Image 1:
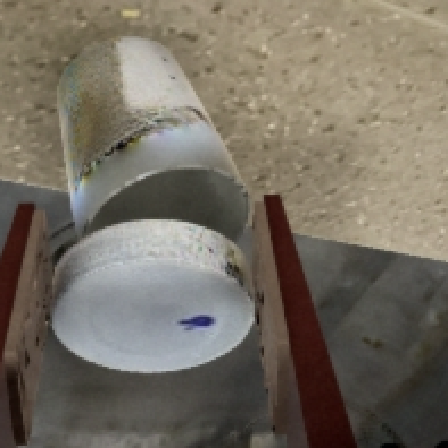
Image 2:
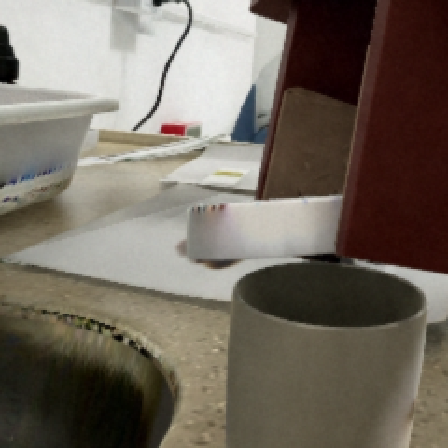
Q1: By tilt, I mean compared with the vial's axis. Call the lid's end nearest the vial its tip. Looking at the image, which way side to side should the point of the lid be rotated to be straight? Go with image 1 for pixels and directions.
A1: Left

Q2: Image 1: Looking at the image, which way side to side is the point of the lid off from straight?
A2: Right

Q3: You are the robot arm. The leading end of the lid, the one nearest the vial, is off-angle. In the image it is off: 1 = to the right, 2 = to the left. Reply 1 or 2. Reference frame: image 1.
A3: 1

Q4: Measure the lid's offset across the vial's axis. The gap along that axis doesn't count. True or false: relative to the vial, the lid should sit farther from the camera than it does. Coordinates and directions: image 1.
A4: False

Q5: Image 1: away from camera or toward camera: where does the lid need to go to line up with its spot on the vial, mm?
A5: toward camera, 5 mm

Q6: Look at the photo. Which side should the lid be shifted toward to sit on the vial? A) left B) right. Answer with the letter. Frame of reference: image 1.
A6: B

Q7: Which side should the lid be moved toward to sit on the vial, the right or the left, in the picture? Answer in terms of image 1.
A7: right

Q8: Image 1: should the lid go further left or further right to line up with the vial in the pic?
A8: further right
